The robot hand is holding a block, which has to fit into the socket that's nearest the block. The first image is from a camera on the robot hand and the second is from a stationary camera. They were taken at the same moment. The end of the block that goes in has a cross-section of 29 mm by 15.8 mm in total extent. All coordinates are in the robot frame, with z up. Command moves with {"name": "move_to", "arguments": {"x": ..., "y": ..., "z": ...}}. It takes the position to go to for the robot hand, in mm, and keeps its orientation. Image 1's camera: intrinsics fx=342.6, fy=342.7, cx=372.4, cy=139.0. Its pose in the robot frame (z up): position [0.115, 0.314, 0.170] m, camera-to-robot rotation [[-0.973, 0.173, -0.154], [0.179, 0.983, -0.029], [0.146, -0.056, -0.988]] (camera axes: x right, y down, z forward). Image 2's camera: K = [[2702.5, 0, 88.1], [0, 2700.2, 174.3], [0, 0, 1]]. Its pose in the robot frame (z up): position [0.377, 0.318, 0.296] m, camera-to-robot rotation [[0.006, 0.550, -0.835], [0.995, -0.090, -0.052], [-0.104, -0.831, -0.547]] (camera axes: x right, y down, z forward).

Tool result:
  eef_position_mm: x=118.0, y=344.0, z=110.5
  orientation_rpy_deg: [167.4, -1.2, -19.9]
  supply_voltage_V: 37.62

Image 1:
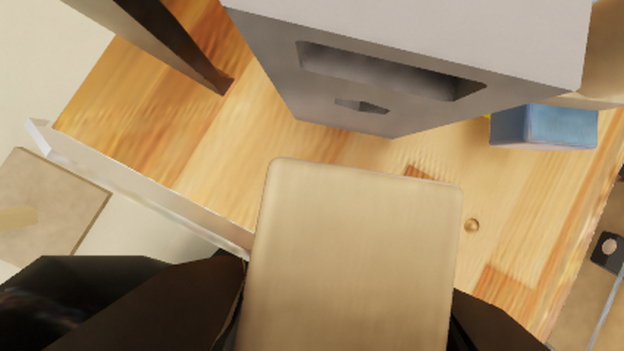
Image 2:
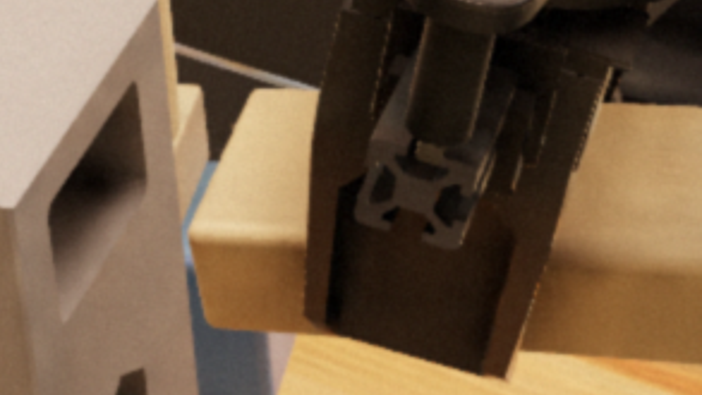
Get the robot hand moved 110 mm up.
{"name": "move_to", "arguments": {"x": 118.0, "y": 344.0, "z": 220.5}}
